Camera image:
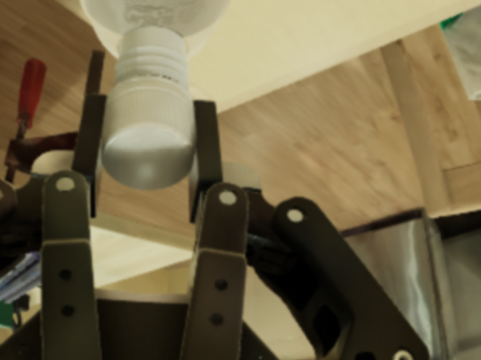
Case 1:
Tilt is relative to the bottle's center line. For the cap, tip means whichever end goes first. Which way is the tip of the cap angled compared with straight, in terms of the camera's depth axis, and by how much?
Away from the camera, 18.3°
